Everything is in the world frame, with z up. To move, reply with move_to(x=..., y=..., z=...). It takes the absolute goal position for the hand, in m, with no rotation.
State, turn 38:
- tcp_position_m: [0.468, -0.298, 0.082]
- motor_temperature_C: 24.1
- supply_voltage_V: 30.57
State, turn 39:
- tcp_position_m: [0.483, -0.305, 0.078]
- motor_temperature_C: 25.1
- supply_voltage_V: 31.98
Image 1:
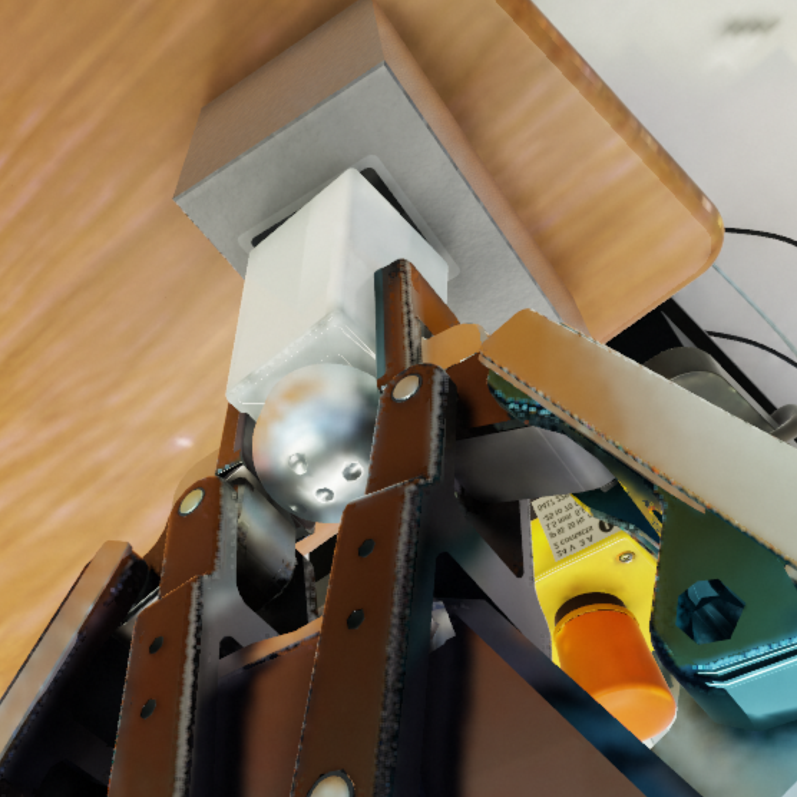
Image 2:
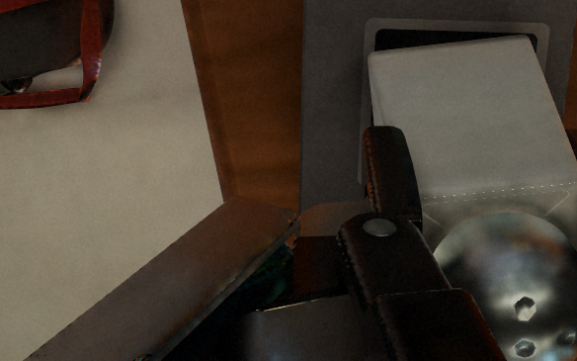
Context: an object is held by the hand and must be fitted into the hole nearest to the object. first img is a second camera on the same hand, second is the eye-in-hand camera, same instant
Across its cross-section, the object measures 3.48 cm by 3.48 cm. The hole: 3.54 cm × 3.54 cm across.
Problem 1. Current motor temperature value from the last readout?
25.1 C
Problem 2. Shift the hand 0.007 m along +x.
move_to(x=0.490, y=-0.305, z=0.078)
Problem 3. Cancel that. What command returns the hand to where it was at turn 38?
move_to(x=0.468, y=-0.298, z=0.082)
